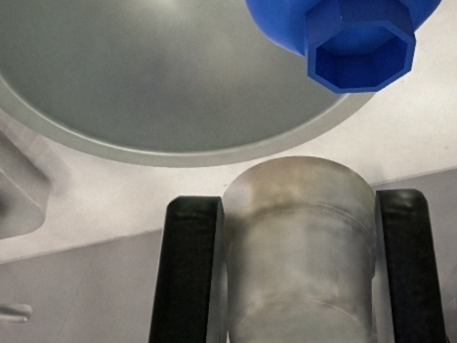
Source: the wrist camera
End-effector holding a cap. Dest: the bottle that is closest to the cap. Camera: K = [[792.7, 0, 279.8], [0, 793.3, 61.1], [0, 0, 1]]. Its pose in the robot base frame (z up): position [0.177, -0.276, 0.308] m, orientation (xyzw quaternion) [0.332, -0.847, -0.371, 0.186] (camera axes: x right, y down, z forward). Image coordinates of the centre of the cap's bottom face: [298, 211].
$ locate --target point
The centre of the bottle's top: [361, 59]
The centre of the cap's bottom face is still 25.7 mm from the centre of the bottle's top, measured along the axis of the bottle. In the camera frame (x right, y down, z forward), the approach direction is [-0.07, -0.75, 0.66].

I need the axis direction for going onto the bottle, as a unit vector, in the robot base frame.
[0.00, 0.00, -1.00]
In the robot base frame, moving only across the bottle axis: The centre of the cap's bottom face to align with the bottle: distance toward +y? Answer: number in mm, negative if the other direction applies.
-13
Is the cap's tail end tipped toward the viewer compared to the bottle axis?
yes
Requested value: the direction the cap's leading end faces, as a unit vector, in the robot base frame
[-0.22, 0.10, -0.97]
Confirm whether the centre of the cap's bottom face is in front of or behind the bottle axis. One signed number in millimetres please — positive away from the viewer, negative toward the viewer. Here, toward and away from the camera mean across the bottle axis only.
+4
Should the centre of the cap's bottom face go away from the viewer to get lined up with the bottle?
no
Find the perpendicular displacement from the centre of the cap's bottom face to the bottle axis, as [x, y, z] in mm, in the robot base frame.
[-5.0, -13.3, 0.0]
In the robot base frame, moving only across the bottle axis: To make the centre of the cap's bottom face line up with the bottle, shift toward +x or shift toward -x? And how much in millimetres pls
-x, 5 mm
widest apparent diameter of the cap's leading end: 159 px
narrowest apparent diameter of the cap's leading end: 111 px
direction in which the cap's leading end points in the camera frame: [0.02, -0.58, 0.81]
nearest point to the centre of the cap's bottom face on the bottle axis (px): [384, 186]
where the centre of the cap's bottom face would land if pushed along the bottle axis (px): [286, 85]
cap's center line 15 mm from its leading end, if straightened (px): [307, 303]
